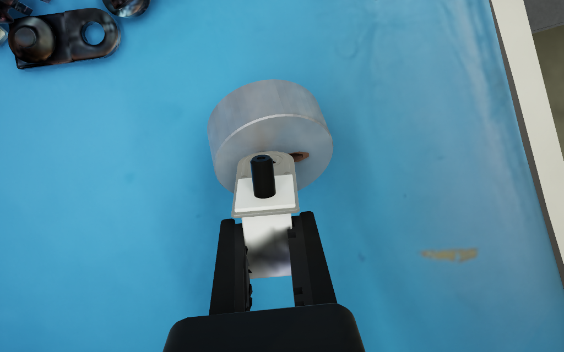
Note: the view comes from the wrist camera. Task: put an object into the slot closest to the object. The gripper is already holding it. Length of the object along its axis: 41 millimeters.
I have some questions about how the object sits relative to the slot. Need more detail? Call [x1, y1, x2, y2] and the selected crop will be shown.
[180, 120, 390, 330]
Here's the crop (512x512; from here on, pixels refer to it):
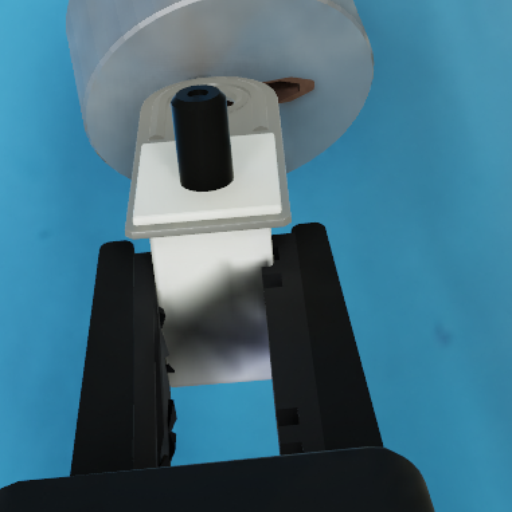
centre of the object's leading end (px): (209, 80)
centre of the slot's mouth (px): (231, 100)
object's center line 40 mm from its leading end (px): (207, 225)
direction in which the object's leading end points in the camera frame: [-0.02, -0.41, 0.91]
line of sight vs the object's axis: 22°
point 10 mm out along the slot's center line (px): (248, 156)
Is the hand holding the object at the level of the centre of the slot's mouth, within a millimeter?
yes
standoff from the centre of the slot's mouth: 0.6 mm
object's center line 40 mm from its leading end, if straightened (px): (282, 338)
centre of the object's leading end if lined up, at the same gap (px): (232, 103)
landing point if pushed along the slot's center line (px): (208, 76)
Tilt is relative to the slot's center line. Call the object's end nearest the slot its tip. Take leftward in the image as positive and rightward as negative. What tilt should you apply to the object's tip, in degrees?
6°
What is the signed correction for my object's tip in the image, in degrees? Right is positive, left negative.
-6°
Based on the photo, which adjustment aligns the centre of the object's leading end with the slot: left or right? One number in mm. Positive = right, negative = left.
2.0
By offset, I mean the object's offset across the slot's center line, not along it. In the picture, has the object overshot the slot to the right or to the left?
It has overshot to the left.
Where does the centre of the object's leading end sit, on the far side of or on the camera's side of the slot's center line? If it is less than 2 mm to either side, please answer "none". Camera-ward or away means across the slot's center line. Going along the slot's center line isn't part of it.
camera's side
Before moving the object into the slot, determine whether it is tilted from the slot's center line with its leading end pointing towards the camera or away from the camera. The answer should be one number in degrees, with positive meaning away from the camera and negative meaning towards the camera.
27
